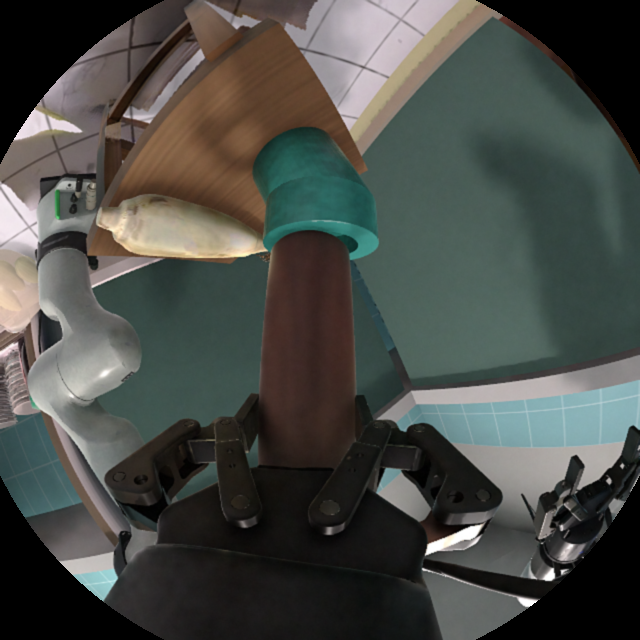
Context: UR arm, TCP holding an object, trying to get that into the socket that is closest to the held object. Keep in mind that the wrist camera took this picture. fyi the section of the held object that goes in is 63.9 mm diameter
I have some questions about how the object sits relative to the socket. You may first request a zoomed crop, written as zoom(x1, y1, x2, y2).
zoom(160, 220, 500, 560)
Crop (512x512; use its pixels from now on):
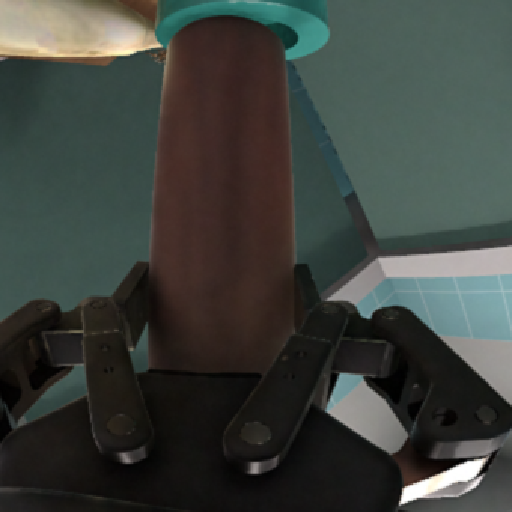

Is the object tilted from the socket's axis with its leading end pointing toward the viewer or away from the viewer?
away

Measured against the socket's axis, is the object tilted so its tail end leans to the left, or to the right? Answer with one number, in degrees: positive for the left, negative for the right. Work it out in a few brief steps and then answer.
Leading end at (226, 51)
50 mm back along its center line: (224, 135)
If it were straight, that would be at (224, 142)
The difference has a component of 0.0 px to the right
At about 1.99 px/mm, that's 0.0 / 1.99 = 0.0 mm
Its tail end leans asin(0.0 / 50) = 0° that way
So: 0
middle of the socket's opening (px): (242, 39)
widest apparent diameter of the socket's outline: 113 px
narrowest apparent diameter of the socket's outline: 40 px
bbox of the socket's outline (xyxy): [185, 16, 298, 56]
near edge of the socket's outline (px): (243, 16)
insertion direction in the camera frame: [0.01, -1.00, 0.06]
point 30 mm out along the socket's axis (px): (241, 90)
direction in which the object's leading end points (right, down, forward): [0.00, -0.94, 0.35]
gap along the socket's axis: 10.3 mm
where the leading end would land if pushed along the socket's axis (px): (226, 33)
